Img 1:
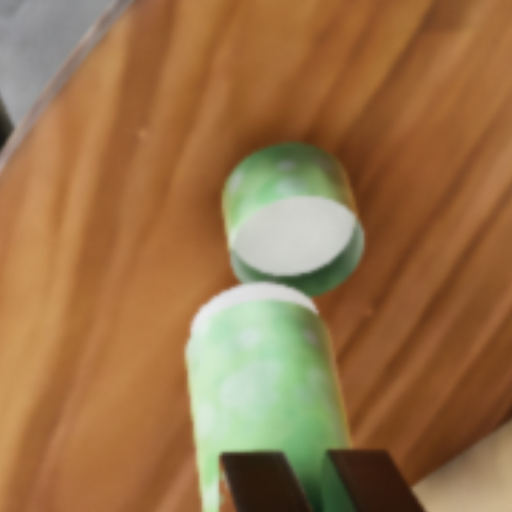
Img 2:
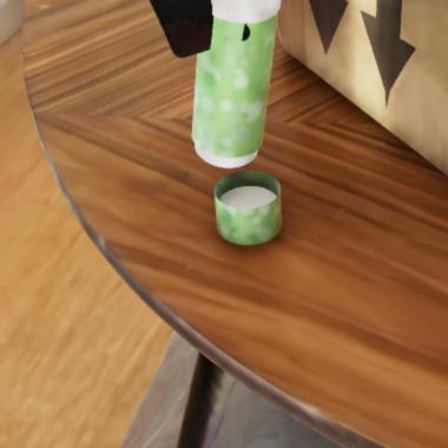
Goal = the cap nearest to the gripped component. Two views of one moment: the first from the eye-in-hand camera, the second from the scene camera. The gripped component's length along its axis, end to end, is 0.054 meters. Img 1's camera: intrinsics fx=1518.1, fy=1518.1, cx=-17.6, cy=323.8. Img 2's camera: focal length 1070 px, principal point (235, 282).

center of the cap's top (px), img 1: (292, 229)
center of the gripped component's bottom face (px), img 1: (253, 321)
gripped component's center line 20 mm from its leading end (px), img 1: (274, 445)
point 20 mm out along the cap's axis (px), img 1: (313, 322)
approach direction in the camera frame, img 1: [0.02, -0.65, 0.76]
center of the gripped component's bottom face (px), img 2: (226, 151)
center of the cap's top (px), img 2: (248, 202)
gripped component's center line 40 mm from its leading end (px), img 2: (237, 12)
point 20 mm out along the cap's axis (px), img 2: (245, 142)
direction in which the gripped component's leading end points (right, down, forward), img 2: [-0.08, 0.73, 0.68]
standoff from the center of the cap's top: 22.2 mm
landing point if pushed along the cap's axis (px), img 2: (230, 219)
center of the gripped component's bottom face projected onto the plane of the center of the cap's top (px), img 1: (235, 217)

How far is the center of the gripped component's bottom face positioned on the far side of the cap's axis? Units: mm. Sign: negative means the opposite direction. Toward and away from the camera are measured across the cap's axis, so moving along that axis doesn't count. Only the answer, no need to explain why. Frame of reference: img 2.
-6.7

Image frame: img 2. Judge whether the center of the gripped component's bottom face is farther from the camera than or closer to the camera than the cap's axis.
closer

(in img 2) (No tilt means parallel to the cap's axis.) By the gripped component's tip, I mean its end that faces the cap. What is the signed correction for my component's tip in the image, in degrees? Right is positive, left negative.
7°

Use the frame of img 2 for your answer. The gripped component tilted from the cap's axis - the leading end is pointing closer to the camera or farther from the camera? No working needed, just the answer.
farther
